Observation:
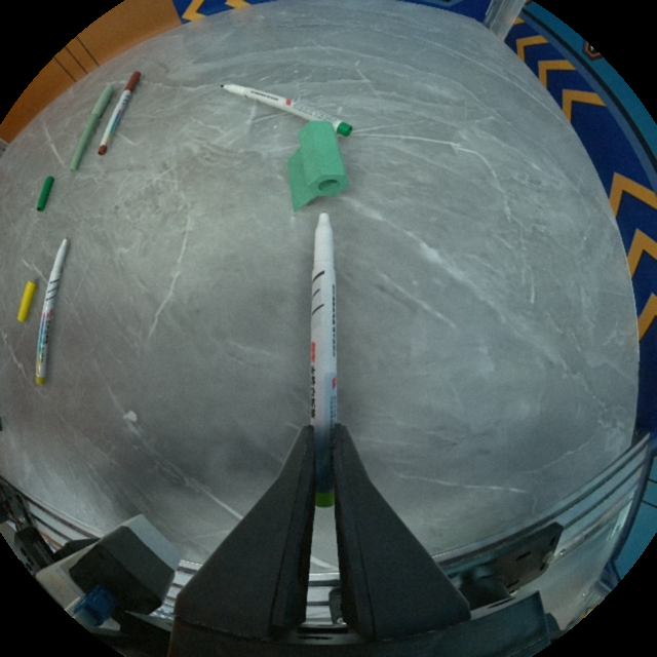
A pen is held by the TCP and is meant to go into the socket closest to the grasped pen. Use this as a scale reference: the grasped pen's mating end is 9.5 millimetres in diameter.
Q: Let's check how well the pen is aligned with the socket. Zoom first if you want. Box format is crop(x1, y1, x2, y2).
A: crop(250, 170, 380, 300)
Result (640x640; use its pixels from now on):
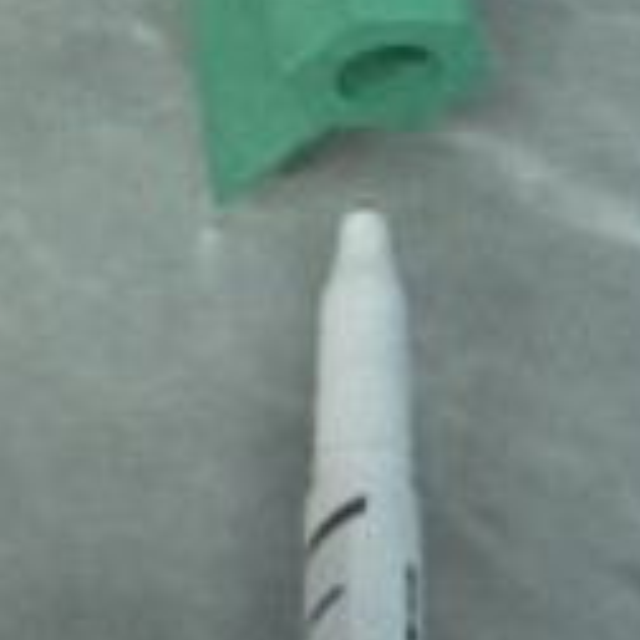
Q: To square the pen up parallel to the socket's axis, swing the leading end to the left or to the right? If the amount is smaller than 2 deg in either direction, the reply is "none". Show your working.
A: Leading end at (364,203)
30 mm back along its center line: (362,475)
If it were straight, that would be at (417,486)
The difference has a component of 49.4 px to the left
At about 11.13 px/mm, that's 49.4 / 11.13 = 4.4 mm
Its rear end leans asin(4.4 / 30) = 8° that way, so its leading end points to the right
Answer: left
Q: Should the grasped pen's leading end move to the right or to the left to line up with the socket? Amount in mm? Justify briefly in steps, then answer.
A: Leading end at (364,203), socket at (389,76)
Gap along the axis ≈ 15.7 mm
Pushed straight in, it lands at (340,77)
Its miss has a component of 48.1 px to the left
Scale that way ≈ 9.75 px/mm
Offset = 48.1 / 9.75 = 4.9 mm
Answer: right, 4.9 mm
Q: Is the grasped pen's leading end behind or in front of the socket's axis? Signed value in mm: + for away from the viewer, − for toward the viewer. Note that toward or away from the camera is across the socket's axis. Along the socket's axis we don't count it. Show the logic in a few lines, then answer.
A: Leading end at (364,203), socket at (389,76)
Gap along the axis ≈ 15.7 mm
Pushed straight in, it lands at (340,77)
Its miss has a component of 7.2 px toward the viewer
Scale that way ≈ 5.27 px/mm
Offset = 7.2 / 5.27 = 1.4 mm
Answer: -1.4
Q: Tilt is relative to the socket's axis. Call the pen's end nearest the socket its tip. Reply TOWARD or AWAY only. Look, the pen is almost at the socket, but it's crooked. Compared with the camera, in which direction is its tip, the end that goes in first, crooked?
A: AWAY
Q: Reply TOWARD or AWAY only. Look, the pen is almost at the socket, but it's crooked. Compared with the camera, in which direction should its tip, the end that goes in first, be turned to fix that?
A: TOWARD
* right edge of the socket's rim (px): (442,66)
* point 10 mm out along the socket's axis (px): (405,154)
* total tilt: 12 deg
